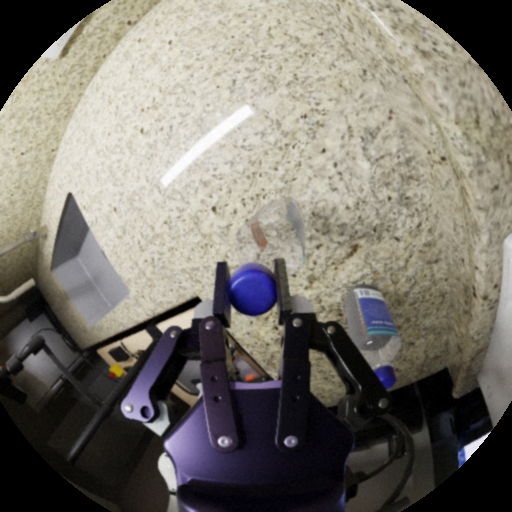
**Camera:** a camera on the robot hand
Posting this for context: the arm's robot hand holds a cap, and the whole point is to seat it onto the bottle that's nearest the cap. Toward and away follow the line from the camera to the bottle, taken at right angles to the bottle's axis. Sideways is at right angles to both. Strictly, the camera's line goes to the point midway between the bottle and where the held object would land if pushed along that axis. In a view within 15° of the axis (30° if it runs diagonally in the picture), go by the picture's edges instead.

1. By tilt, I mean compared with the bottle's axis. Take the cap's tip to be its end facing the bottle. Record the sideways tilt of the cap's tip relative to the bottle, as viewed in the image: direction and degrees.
Left, 8°
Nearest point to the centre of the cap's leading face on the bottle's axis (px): [253, 284]
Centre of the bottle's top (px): [261, 267]
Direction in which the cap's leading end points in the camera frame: [0.00, -0.23, 0.97]
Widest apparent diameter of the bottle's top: 38 px
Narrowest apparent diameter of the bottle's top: 33 px
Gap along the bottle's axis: 25.9 mm
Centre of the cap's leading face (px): [253, 284]
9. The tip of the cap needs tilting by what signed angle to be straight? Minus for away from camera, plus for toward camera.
+16°
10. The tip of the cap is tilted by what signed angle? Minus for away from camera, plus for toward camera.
-16°
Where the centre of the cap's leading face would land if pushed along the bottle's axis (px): [261, 266]
